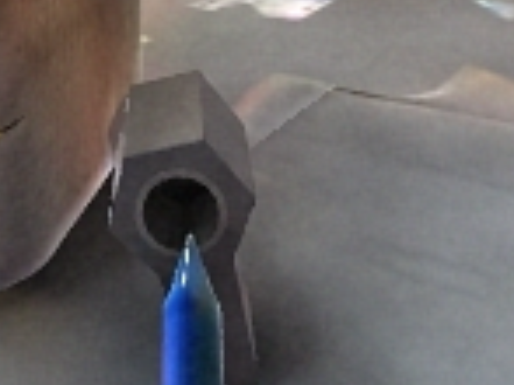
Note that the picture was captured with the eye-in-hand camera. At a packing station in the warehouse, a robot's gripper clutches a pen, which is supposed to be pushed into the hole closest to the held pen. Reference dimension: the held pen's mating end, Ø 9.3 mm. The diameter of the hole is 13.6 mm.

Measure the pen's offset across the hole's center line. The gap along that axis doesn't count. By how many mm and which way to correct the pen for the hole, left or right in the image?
1.5 mm left
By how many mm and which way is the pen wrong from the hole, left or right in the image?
1.5 mm right
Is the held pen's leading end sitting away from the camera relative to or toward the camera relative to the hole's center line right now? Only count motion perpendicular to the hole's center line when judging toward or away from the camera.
Away
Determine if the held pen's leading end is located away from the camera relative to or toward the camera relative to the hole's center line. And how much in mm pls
Away, 2.3 mm
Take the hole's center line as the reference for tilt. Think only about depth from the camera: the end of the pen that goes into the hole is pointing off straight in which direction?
Toward the camera
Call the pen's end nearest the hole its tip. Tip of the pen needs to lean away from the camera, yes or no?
Yes
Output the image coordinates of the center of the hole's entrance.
(181, 215)
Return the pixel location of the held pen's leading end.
(190, 235)
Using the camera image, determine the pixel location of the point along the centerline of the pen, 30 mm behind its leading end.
(194, 365)
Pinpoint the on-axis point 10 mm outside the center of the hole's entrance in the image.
(181, 245)
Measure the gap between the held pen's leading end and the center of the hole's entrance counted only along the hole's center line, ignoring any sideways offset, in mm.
2.7 mm
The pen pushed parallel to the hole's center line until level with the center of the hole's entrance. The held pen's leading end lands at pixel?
(190, 227)
